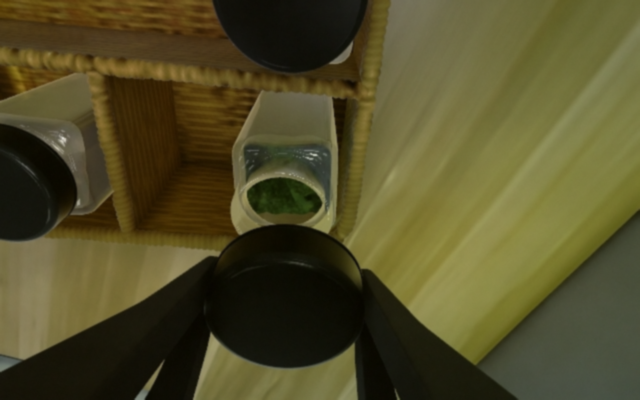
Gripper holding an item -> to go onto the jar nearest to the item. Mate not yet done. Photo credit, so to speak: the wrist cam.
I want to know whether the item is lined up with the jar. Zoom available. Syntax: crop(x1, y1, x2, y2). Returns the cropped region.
crop(170, 100, 470, 400)
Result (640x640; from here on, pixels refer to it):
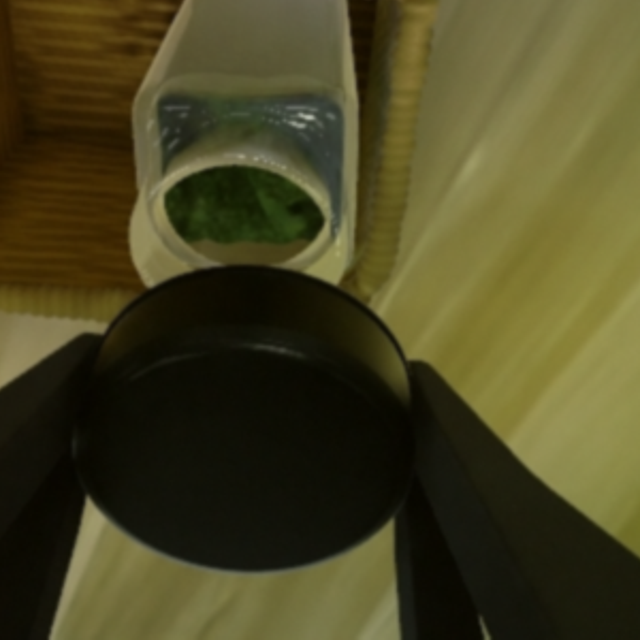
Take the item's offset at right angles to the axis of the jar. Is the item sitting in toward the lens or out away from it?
out
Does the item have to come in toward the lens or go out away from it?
in
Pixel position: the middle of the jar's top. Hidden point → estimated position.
x=237, y=249
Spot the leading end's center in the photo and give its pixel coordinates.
x=252, y=394
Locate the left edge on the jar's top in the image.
x=127, y=234
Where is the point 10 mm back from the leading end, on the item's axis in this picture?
x=246, y=450
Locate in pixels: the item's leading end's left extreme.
x=92, y=374
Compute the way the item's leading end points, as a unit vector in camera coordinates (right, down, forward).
[0.01, -0.51, 0.86]
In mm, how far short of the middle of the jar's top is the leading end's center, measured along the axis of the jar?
33 mm
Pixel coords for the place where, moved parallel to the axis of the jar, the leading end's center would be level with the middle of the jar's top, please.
x=267, y=260
